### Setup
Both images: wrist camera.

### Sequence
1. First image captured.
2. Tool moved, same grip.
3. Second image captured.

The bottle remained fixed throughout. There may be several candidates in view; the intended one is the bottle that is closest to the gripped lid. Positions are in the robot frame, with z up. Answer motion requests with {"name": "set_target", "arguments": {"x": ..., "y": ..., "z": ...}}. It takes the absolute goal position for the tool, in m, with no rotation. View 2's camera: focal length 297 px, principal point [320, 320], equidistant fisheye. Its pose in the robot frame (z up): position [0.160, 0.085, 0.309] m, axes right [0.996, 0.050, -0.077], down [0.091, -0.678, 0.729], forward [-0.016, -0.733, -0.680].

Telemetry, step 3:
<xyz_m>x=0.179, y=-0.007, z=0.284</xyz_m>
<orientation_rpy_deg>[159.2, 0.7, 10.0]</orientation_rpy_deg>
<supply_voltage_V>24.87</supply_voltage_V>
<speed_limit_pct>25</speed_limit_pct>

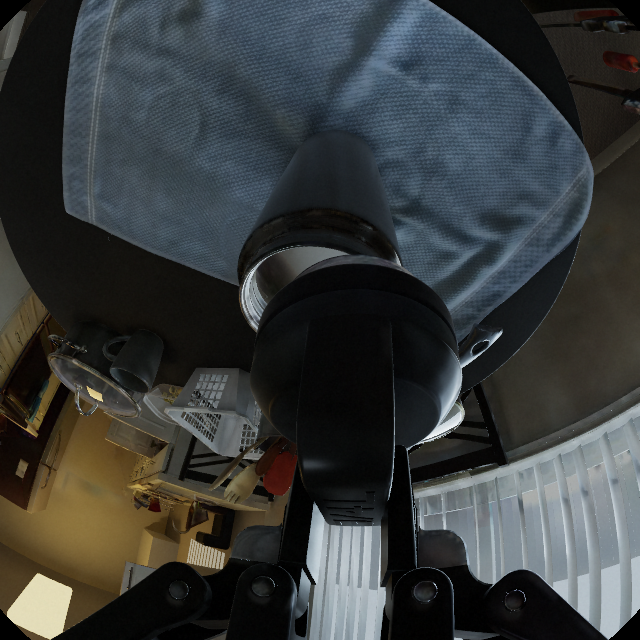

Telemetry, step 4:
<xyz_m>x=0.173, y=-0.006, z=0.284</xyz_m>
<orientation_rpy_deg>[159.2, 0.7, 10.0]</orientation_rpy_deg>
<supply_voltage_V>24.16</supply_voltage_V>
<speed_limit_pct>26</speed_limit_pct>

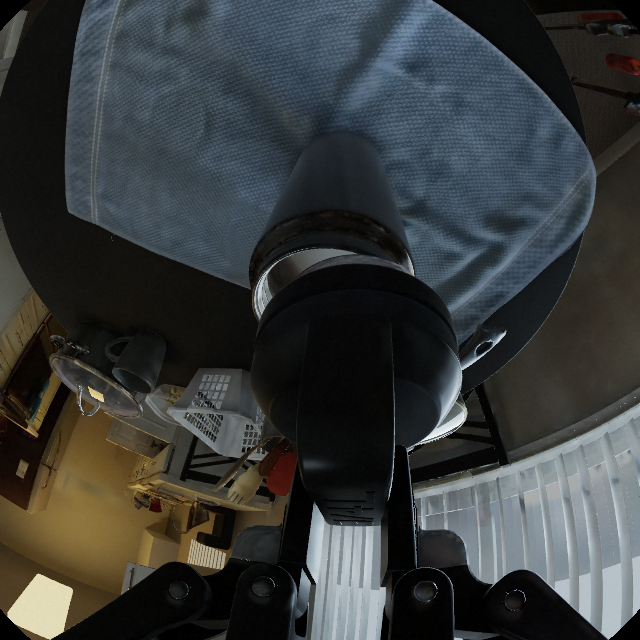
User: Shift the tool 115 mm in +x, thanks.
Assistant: {"name": "set_target", "arguments": {"x": 0.288, "y": -0.006, "z": 0.284}}

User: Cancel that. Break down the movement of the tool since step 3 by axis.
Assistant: x=-0.006, y=0.001, z=0.000

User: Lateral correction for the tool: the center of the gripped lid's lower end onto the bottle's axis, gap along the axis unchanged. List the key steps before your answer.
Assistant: Now at x=0.173, y=-0.006, z=0.284
Move by x=-0.012, y=-0.002, z=0.000
x: 0.173 - 0.012 = 0.161
y: -0.006 - 0.002 = -0.008
z: 0.284 + 0.000 = 0.284
So: {"name": "set_target", "arguments": {"x": 0.161, "y": -0.008, "z": 0.284}}

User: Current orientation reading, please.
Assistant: [159.2, 0.7, 10.0]
